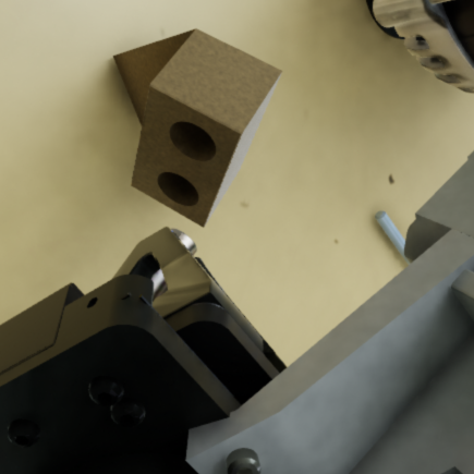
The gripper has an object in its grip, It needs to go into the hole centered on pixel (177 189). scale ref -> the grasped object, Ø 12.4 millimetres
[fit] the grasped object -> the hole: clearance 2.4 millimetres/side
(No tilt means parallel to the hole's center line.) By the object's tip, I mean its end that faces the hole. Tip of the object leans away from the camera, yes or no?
No
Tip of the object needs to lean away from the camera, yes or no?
Yes
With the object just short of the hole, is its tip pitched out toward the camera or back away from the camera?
Out toward the camera
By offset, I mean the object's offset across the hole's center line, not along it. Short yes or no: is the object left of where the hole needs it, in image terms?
No
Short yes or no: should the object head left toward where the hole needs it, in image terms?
Yes
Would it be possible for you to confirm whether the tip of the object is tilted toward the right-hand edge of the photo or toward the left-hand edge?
It is tilted toward the right-hand edge.
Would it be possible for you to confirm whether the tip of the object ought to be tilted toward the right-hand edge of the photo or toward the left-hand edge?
It ought to be tilted toward the left-hand edge.
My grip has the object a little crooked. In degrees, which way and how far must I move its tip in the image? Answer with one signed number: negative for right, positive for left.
4°
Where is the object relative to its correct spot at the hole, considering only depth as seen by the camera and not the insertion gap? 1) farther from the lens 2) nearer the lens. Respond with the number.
1
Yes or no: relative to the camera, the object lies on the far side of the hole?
Yes
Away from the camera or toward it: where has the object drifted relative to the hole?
Away from it
